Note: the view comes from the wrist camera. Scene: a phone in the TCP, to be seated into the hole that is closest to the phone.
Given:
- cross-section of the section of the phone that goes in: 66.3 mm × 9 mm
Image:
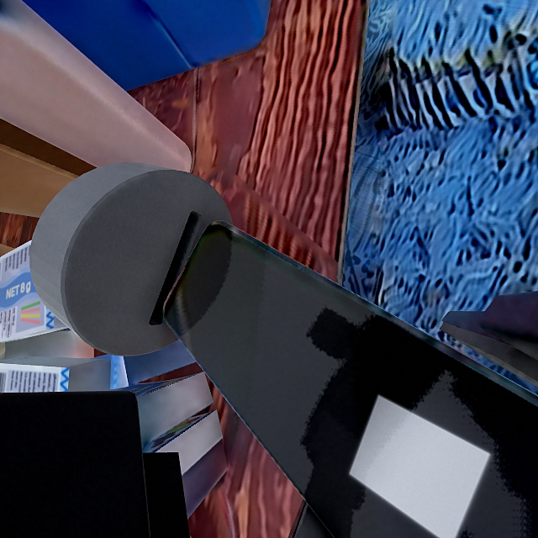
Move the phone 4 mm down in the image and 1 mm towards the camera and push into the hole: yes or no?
No. Tilt the phone's rear end 13° up in the image, pivoting on its leading end. Turn it 3° clockwise, as seen from its rear end. Then make that move, and slide it straight in.
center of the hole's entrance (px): [176, 268]
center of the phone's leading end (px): [188, 266]
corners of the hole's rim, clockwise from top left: [191, 209], [203, 216], [162, 324], [147, 325]
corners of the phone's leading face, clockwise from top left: [207, 221], [217, 225], [172, 306], [160, 306]
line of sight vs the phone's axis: 50°
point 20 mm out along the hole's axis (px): [202, 280]
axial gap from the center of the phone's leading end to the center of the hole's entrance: 6 mm
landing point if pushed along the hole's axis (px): [181, 262]
